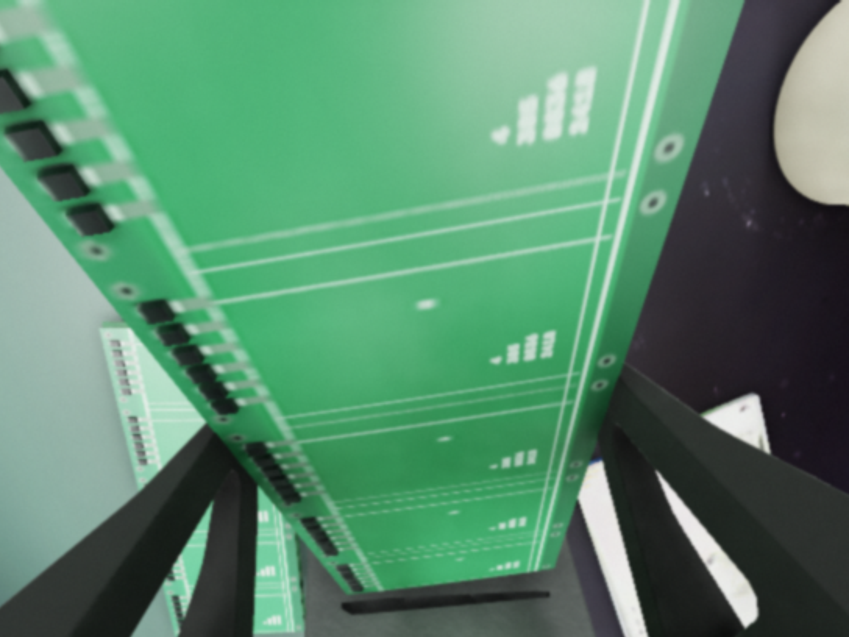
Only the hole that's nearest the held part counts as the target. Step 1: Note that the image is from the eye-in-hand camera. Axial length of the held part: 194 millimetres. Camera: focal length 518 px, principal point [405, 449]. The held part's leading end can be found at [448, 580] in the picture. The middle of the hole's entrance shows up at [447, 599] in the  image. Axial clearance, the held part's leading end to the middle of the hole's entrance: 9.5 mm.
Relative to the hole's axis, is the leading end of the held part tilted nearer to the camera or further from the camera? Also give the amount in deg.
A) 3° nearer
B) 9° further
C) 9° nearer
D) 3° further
B

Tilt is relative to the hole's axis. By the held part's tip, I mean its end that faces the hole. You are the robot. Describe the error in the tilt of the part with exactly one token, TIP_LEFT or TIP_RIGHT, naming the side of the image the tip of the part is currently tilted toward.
TIP_RIGHT

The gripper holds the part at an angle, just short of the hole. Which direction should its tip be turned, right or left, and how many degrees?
Left, 8 degrees

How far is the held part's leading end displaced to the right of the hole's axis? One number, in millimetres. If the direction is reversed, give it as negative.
-1.1

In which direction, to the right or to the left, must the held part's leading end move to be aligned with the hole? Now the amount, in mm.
1.1 mm right

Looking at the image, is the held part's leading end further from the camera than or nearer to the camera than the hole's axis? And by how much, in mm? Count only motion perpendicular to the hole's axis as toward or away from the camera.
3.6 mm further

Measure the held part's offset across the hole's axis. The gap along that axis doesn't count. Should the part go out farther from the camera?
No
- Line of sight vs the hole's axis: 23°
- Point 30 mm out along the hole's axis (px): [455, 566]
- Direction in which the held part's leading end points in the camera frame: [0.13, 0.52, 0.84]
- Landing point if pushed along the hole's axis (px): [446, 590]
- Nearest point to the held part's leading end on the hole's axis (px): [449, 590]
